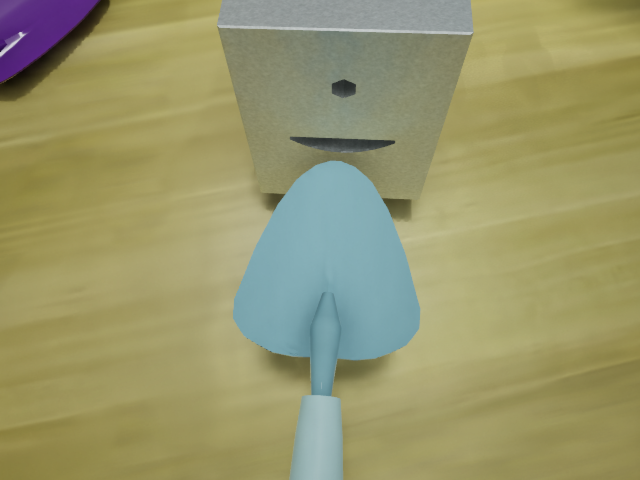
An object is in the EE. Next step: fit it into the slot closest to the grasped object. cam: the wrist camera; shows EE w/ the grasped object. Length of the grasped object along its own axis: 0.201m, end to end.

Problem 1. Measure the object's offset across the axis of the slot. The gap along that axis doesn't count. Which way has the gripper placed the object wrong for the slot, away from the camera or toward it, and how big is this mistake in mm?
Away from the camera, 2.1 mm.
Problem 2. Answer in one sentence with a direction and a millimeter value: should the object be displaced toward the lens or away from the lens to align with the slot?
It should be displaced 2.1 mm toward the lens.
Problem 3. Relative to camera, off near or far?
Far
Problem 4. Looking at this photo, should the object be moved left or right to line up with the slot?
It should be moved right.
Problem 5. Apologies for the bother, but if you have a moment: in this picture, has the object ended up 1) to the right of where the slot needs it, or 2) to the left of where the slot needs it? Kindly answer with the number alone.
2
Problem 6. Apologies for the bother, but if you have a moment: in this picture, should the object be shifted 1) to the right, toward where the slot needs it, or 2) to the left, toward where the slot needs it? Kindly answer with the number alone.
1
